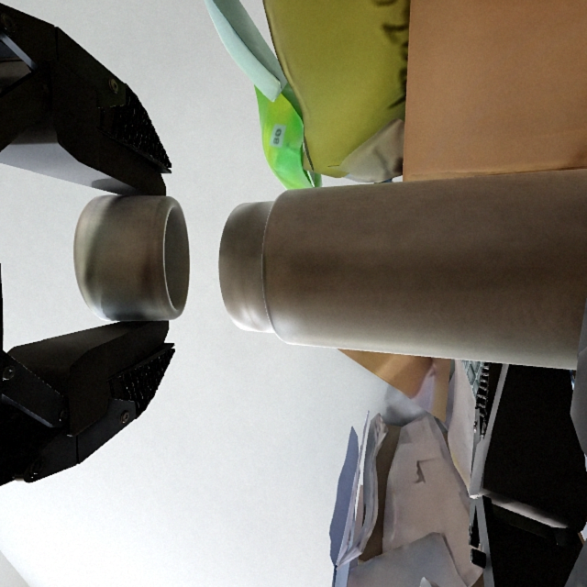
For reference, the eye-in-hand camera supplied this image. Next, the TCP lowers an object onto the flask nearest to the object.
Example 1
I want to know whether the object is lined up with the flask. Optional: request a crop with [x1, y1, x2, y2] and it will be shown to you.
[50, 90, 380, 420]
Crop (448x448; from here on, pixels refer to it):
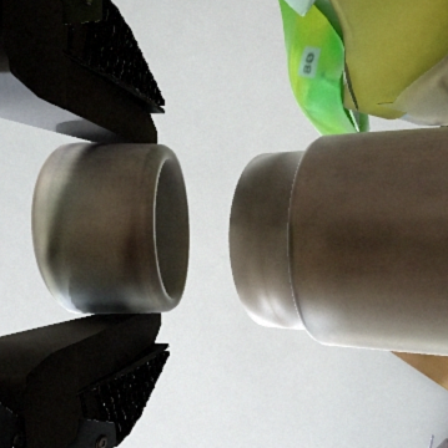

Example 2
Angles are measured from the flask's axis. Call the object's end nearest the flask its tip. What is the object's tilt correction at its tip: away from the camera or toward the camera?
The tip needs 25.5° toward the camera.

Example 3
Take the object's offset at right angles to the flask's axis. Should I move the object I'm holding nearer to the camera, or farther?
I should move it nearer.

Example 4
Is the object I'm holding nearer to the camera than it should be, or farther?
It's farther than it should be.

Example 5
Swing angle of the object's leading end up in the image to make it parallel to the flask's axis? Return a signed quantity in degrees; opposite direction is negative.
0.4
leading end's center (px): (174, 229)
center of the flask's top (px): (272, 241)
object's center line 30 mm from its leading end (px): (90, 229)
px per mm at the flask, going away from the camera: 1.4
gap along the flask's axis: 47 mm
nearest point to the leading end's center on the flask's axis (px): (150, 240)
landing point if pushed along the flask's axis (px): (289, 228)
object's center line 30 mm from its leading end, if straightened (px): (111, 230)
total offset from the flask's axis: 14 mm
